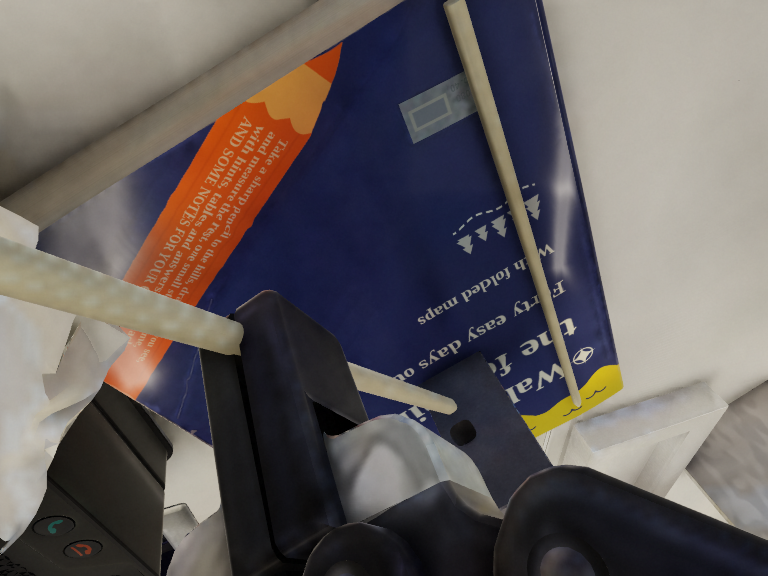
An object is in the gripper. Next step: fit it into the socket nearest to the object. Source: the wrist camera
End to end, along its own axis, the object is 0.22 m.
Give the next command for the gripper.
Swing the object's tail end 23° up in the image, pivoting on its leading end. Then slide it straight in.
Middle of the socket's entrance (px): [463, 432]
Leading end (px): [449, 406]
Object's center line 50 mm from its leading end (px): [408, 393]
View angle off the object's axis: 14°
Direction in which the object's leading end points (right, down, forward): [0.36, 0.29, 0.89]
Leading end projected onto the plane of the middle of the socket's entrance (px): [465, 429]
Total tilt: 23°
